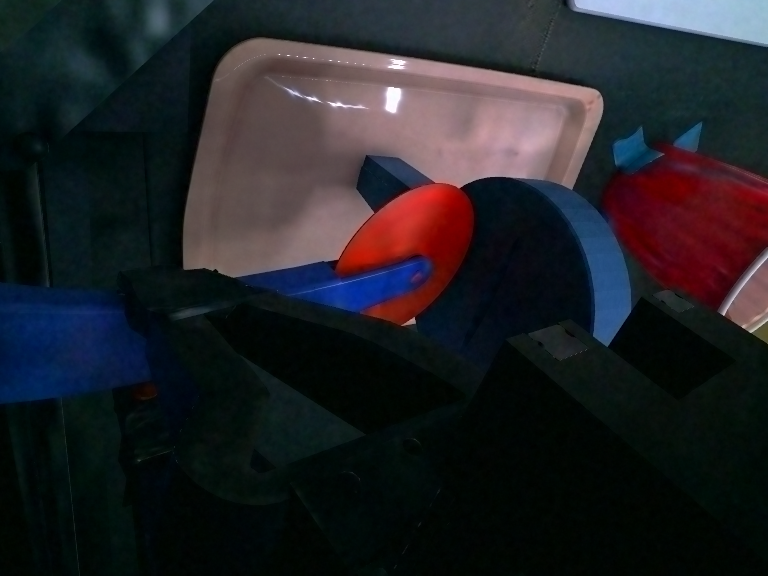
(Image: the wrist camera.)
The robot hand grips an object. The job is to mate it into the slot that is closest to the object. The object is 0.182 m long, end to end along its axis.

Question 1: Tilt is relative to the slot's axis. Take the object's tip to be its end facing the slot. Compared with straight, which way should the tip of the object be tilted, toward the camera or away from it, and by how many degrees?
Toward the camera, 6°

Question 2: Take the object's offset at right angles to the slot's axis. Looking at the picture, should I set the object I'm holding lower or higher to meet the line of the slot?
lower

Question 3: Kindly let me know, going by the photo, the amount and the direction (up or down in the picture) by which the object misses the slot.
Up, 17 mm

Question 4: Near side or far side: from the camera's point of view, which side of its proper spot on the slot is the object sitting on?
Far side

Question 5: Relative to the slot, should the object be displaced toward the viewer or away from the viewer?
Toward the viewer

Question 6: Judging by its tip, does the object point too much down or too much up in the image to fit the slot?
up
